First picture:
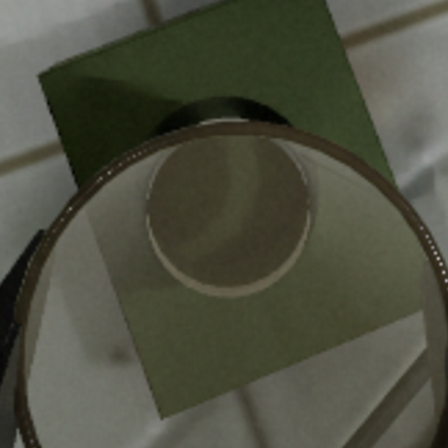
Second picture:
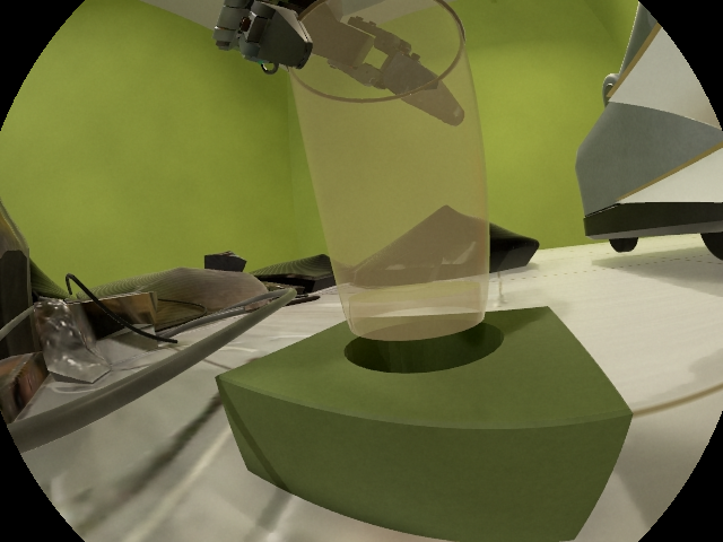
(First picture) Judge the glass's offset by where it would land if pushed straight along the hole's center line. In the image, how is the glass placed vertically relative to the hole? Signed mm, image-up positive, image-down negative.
-1 mm

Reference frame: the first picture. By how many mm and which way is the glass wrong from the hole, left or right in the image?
1 mm right

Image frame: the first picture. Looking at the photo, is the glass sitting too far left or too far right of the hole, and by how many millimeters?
Too far right, 1 mm
